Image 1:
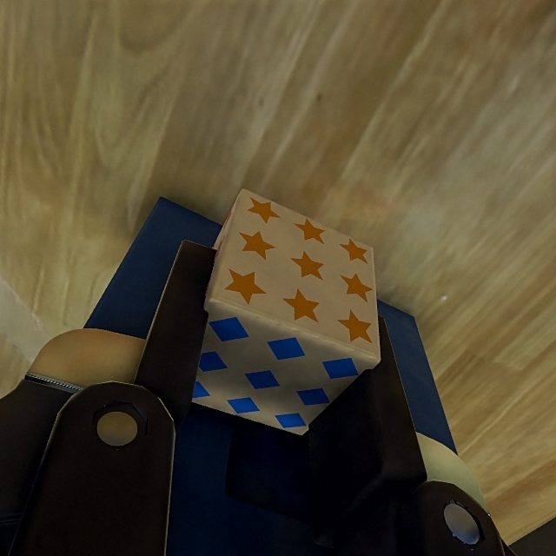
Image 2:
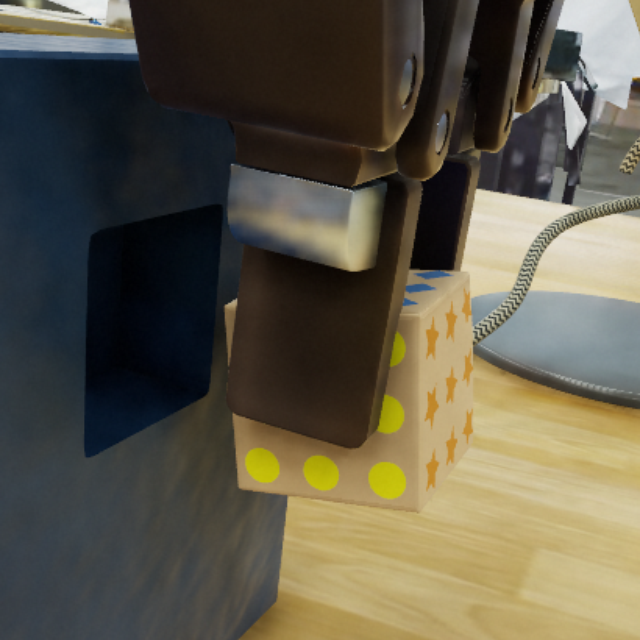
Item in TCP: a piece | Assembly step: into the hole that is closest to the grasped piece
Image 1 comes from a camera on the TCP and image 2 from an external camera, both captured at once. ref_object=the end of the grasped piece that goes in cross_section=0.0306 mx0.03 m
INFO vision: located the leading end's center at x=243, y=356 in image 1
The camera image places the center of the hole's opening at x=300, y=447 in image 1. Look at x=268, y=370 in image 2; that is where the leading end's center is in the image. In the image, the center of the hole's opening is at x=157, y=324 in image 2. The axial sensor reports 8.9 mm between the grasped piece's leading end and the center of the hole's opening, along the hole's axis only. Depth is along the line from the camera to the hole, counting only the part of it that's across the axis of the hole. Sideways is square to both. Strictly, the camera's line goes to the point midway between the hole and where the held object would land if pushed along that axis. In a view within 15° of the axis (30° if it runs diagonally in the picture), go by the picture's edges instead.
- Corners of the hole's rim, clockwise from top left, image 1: x=241, y=368, x=355, y=413, x=371, y=543, x=222, y=495
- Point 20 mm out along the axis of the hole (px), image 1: x=350, y=395
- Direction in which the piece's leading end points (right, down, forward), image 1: [-0.42, 0.63, 0.65]
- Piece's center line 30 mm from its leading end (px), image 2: x=446, y=386
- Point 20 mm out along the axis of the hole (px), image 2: x=278, y=356
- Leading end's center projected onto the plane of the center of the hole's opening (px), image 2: x=221, y=357
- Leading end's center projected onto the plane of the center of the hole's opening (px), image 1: x=226, y=381
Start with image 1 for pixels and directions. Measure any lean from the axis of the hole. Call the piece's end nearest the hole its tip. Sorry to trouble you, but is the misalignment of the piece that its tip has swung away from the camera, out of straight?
Yes
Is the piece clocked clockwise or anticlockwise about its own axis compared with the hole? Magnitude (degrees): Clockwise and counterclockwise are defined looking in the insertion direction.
Anticlockwise, 1°
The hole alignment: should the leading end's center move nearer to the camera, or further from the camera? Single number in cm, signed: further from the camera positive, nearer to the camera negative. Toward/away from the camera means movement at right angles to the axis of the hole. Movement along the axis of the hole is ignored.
0.0
